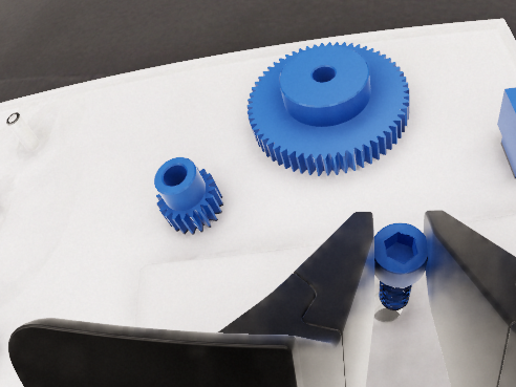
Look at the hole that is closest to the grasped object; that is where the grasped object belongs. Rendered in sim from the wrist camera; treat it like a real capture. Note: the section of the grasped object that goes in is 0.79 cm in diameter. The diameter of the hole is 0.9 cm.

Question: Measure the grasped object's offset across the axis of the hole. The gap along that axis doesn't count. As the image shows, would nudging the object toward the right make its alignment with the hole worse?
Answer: Yes
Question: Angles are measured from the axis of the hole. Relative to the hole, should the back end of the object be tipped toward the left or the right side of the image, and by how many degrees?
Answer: Toward the left side, 4 degrees
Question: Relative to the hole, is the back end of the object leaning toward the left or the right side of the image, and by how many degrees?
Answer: Toward the right side, 4 degrees
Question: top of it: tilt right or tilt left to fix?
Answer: left
